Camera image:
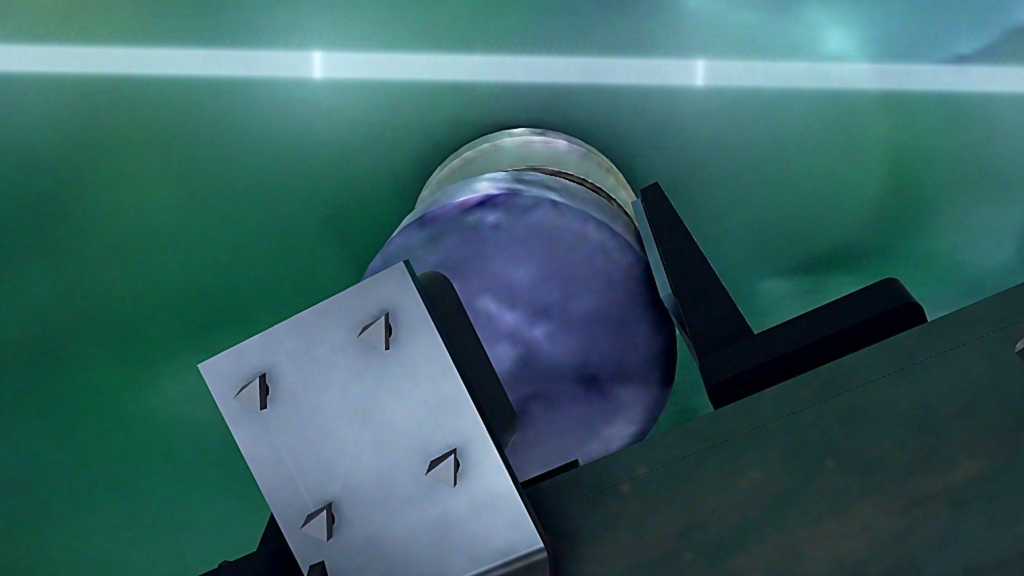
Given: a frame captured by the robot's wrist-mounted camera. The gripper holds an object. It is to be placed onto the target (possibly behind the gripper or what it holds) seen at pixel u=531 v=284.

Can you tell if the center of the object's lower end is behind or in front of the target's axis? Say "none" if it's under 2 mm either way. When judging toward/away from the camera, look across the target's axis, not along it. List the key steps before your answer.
Leading end at [517, 318], target at [531, 284]
Gap along the axis ≈ 21.9 mm
Pushed straight on, it lands at [514, 280]
Its miss has a component of 5.8 px toward the viewer
Scale that way ≈ 4.0 px/mm
Offset = 5.8 / 4.0 = 1.4 mm
Answer: none
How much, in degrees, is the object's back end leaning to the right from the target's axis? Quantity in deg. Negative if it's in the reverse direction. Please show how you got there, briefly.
Leading end at [517, 318]
20 mm back along its center line: [509, 358]
If it were straight, that would be at [520, 360]
The difference has a component of 11.2 px to the left
At about 5.35 px/mm, that's 11.2 / 5.35 = 2.1 mm
Its back end leans asin(2.1 / 20) = 6° that way, so its leading end points to the right
Answer: -6
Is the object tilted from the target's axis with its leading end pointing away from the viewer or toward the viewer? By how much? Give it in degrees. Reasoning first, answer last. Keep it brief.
Leading end at [517, 318]
20 mm back along its center line: [509, 358]
If it were straight, that would be at [520, 360]
The difference has a component of 3.1 px toward the viewer
At about 4.82 px/mm, that's 3.1 / 4.82 = 0.6 mm
Its back end leans asin(0.6 / 20) = 2° that way, so its leading end points away from the viewer
Answer: 2° away
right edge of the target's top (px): [656, 272]
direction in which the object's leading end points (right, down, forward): [0.08, -0.34, 0.94]
